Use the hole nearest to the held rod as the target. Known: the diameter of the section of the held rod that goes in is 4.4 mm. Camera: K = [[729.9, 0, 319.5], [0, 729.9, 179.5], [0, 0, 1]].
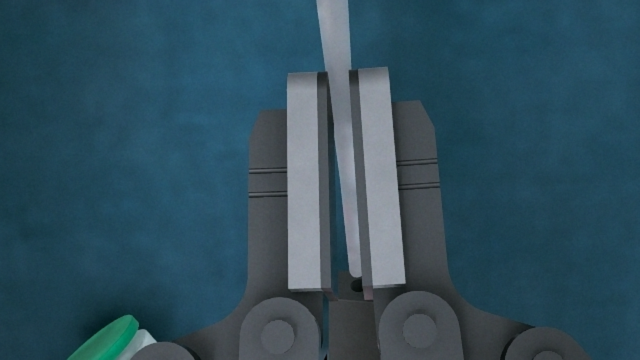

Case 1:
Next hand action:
Tilt the held rod's back end 24° farther from the camera, pivoting on its leading end. Then guide it straight in.
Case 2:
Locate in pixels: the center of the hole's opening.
[358, 285]
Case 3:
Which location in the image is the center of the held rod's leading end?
[356, 271]
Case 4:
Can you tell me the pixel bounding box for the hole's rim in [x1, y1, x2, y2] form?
[350, 279, 367, 292]
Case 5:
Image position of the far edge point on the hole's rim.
[358, 279]
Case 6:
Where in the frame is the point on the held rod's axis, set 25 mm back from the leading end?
[353, 238]
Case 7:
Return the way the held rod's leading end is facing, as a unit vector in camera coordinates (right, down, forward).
[0.08, 0.46, 0.88]
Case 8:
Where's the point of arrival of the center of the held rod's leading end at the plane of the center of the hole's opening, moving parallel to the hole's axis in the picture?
[358, 286]
